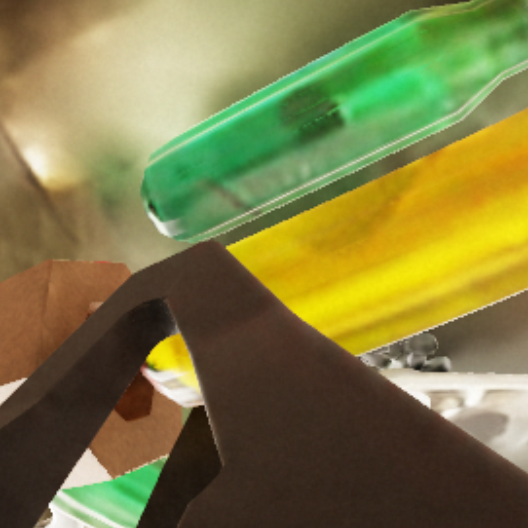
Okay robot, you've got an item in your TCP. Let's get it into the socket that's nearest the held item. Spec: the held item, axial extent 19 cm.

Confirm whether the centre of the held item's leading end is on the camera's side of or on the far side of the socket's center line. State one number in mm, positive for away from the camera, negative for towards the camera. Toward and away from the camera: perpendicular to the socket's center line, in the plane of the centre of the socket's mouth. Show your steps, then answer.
Leading end at [153, 352], socket at [120, 360]
Gap along the axis ≈ 10.7 mm
Pushed straight in, it lands at [101, 370]
Its miss has a component of 21.4 px towards the camera
Scale that way ≈ 3.53 px/mm
Offset = 21.4 / 3.53 = 6.1 mm
So: -6.1
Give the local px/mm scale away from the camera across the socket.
3.4
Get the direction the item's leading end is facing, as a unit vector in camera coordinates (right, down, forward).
[-0.84, 0.40, 0.37]
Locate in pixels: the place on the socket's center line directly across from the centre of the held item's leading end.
[170, 343]
